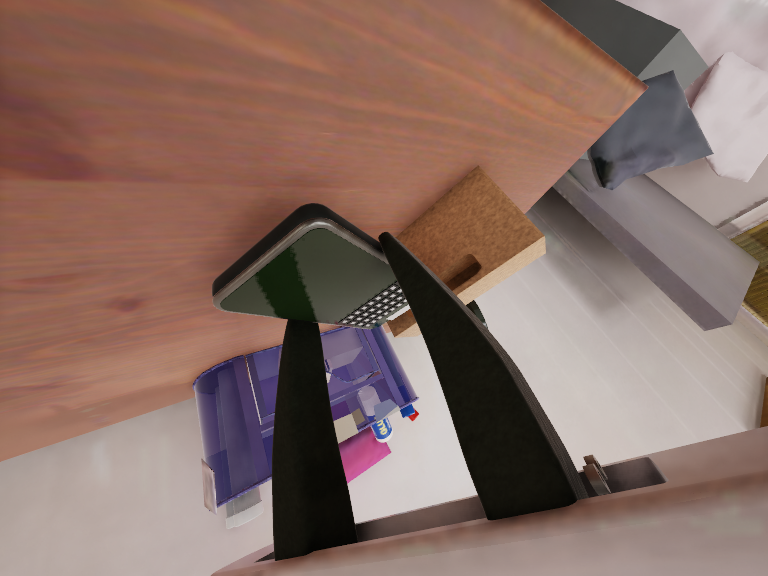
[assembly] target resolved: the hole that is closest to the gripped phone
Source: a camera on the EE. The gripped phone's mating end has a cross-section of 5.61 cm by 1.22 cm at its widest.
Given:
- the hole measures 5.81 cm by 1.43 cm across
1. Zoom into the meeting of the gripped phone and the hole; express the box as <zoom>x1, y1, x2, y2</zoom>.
<zoom>170, 20, 550, 400</zoom>
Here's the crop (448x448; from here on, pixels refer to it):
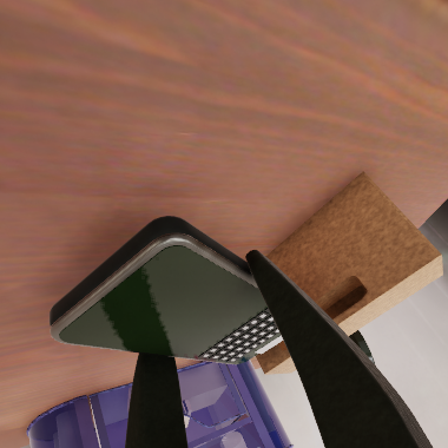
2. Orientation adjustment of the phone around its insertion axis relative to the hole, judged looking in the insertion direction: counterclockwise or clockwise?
counterclockwise
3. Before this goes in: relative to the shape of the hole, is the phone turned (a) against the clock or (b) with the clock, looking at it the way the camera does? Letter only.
b
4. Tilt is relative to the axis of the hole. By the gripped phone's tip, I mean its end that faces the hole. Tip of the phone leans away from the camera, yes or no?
No
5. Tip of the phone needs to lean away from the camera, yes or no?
Yes
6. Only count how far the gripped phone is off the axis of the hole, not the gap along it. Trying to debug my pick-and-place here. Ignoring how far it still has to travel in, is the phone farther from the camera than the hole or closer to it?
Farther
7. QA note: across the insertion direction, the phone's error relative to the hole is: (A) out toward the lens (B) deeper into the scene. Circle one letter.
B
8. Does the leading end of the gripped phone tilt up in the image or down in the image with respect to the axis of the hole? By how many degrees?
down, 4°
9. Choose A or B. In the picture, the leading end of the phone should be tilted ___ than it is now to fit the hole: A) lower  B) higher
B
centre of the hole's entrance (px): x=317, y=315
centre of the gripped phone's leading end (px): x=274, y=335
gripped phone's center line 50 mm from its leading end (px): x=214, y=317
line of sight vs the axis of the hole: 22°
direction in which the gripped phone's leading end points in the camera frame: [0.58, 0.21, 0.78]
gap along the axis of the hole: 9 mm
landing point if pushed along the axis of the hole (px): x=281, y=336
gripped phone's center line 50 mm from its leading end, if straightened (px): x=219, y=327
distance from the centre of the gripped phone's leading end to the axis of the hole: 25 mm
